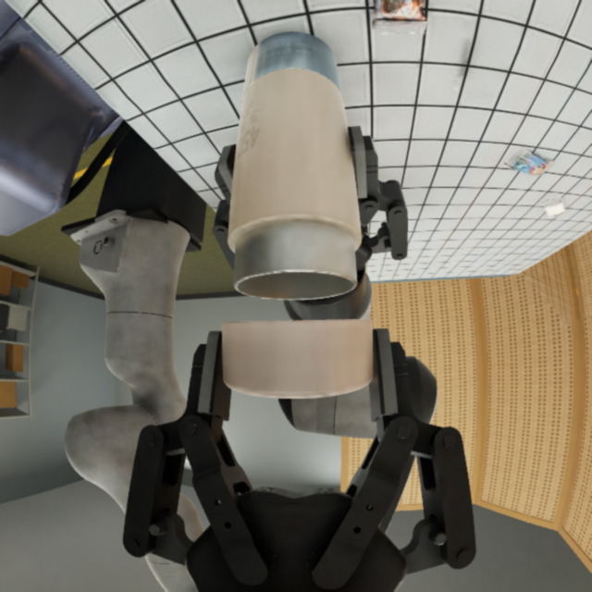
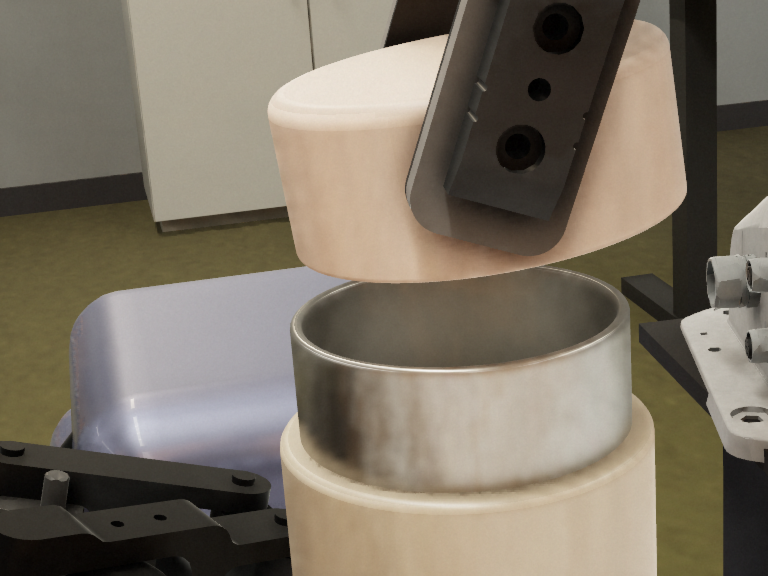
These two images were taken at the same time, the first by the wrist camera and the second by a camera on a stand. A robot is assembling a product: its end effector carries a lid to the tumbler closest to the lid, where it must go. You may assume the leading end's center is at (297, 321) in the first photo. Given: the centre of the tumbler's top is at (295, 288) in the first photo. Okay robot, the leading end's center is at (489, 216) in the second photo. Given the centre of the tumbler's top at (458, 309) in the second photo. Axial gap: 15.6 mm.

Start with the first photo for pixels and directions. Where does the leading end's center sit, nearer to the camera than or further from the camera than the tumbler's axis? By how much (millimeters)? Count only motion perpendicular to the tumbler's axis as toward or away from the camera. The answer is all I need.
Nearer, 6 mm
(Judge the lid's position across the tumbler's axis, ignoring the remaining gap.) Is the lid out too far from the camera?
No
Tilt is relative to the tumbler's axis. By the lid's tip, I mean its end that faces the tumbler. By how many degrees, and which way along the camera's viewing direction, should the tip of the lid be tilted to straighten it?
6.3° away from the camera
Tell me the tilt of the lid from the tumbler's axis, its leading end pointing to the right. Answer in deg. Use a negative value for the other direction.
-0.1
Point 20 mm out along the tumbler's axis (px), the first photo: (296, 332)
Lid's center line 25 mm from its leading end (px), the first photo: (298, 379)
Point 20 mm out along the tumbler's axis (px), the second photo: (451, 192)
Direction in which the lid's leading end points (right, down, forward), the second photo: [0.18, 0.94, 0.30]
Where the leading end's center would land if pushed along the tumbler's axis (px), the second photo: (493, 307)
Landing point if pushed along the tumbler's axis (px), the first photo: (296, 285)
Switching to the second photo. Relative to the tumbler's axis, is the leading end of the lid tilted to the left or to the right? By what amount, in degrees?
Right, 6.3°
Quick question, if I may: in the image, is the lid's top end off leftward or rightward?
It is off 6.3° leftward.
